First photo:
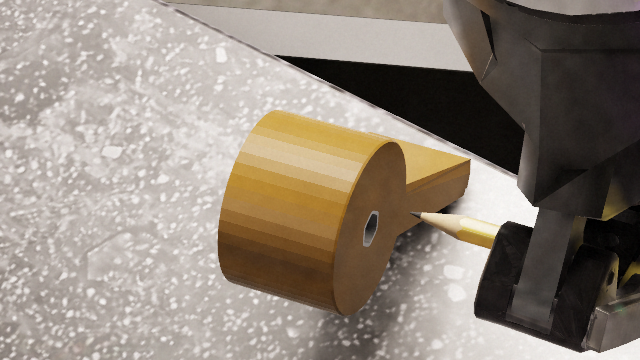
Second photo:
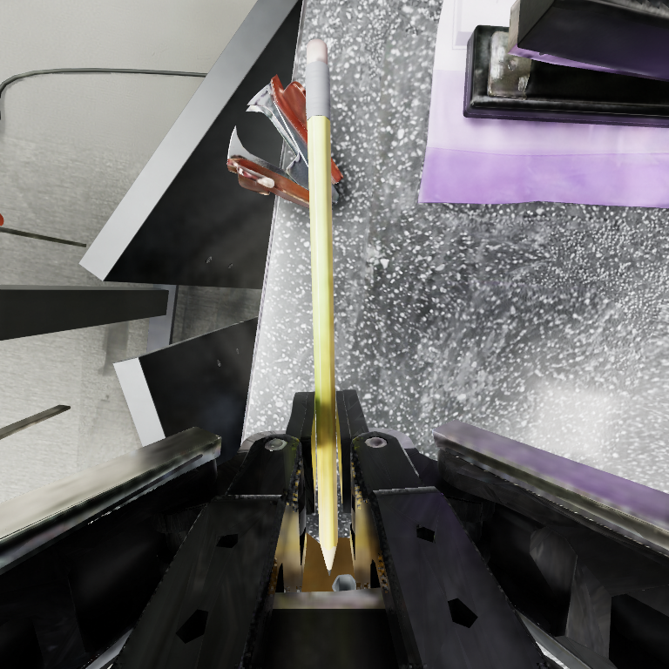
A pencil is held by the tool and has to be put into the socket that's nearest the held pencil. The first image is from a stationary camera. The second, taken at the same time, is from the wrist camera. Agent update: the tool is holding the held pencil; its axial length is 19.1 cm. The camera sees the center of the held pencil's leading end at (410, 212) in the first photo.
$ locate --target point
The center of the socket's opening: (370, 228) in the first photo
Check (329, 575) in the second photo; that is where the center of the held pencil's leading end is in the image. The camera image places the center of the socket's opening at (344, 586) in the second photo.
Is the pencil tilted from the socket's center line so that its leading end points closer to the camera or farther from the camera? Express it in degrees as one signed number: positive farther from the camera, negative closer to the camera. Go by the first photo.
1
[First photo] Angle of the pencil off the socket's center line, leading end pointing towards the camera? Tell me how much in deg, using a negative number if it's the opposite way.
-1
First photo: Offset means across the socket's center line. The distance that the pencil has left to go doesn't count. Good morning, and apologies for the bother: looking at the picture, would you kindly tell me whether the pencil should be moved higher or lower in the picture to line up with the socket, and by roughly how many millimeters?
Lower, by 7 mm
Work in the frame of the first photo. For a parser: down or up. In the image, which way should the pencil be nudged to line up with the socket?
down
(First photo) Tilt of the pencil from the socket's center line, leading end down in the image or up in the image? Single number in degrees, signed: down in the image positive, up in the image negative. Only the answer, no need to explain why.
-1
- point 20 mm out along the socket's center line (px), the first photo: (438, 247)
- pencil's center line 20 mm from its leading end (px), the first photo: (477, 232)
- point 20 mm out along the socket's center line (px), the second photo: (343, 544)
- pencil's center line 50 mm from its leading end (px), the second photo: (326, 463)
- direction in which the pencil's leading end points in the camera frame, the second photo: [0.02, 0.99, 0.15]
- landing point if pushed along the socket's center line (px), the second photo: (330, 595)
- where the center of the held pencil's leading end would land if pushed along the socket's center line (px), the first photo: (377, 203)
